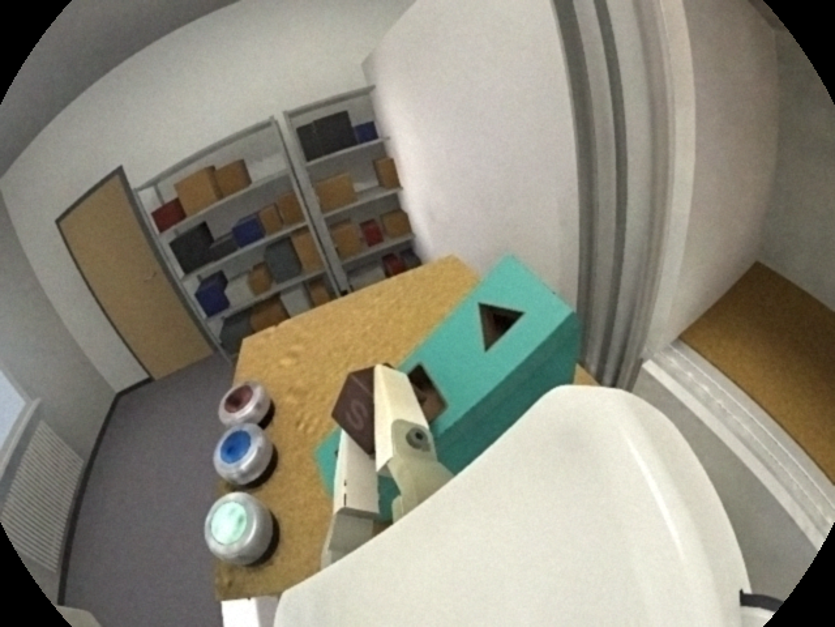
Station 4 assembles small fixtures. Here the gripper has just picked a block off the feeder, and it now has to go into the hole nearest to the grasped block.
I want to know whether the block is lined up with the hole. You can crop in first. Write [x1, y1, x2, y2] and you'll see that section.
[330, 330, 470, 470]
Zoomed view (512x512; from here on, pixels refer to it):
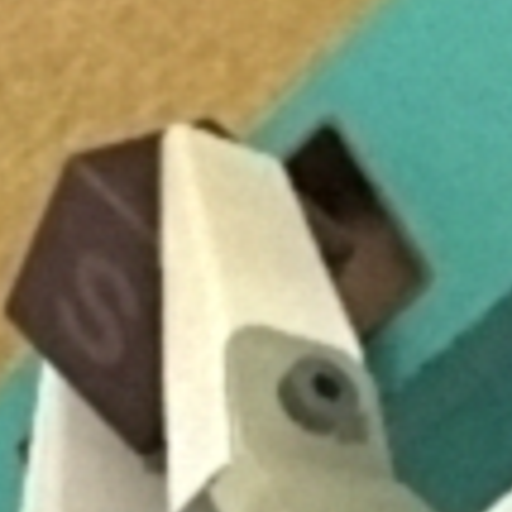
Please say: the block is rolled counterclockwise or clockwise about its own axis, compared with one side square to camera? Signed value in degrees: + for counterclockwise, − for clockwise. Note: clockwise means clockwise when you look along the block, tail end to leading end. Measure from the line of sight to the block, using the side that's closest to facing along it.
30
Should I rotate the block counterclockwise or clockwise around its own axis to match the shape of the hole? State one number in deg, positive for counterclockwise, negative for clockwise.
-10
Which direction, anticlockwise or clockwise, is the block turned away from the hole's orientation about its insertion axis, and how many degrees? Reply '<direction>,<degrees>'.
anticlockwise,10
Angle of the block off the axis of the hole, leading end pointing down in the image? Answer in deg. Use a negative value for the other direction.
-21
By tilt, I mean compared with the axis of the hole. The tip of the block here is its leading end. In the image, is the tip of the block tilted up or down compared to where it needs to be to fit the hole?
up
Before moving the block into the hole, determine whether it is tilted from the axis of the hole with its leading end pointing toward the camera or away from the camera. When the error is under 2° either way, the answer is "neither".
Away
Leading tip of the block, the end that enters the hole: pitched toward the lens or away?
Away
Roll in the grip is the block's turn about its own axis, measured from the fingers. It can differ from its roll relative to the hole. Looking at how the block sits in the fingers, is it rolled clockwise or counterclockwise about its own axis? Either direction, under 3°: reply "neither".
Counterclockwise
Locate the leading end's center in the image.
(242, 252)
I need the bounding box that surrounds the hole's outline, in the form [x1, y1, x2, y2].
[202, 119, 428, 402]
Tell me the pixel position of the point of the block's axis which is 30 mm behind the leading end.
(110, 308)
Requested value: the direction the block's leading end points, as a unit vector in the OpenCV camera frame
[0.54, -0.05, 0.84]
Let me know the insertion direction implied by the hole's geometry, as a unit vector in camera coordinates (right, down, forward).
[0.61, 0.31, 0.73]
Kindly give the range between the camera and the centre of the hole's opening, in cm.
19.5 cm
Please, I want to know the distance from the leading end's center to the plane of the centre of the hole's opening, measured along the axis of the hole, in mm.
16.5 mm
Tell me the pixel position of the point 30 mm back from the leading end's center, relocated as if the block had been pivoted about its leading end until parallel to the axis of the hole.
(96, 225)
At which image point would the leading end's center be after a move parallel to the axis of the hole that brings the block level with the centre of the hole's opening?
(308, 263)
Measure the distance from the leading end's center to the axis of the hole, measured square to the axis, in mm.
0.7 mm
